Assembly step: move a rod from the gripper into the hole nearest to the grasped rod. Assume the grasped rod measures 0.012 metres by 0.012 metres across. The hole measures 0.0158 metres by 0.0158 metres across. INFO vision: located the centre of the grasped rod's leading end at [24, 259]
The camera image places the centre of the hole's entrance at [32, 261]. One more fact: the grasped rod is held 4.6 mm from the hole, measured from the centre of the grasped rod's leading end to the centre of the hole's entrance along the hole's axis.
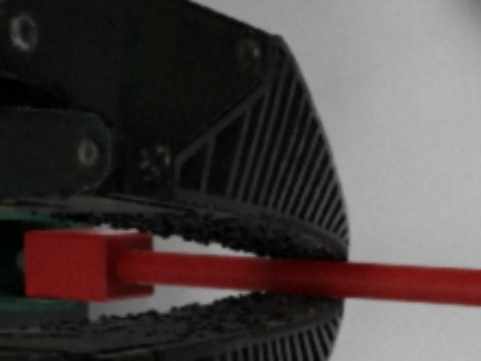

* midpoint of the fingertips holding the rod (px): [311, 276]
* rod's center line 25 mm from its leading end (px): [122, 266]
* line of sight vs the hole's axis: 33 degrees
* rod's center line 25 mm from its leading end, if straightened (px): [110, 266]
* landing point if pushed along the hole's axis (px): [9, 258]
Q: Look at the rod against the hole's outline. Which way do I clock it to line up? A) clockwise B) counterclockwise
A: A
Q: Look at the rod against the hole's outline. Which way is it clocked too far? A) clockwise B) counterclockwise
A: B
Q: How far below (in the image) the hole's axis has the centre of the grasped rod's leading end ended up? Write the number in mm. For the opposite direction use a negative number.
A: -0.1
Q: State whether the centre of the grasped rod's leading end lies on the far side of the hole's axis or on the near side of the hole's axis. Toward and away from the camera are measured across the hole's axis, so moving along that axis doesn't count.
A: near side
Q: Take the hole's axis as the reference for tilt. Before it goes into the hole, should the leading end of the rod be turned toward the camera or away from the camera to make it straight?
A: away
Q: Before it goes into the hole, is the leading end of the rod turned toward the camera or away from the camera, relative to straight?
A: toward
